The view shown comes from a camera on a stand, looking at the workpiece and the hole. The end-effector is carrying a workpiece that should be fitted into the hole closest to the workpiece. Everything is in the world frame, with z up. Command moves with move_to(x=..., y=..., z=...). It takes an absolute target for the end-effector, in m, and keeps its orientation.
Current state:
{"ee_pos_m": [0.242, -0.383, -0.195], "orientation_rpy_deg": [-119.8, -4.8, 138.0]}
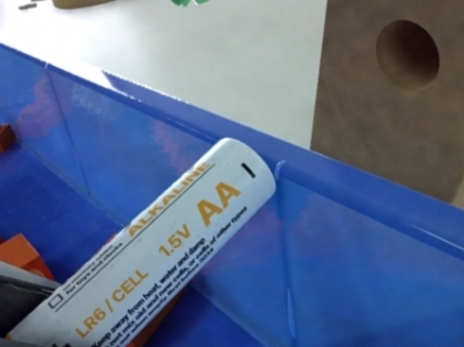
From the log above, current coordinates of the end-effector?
[0.242, -0.383, -0.195]
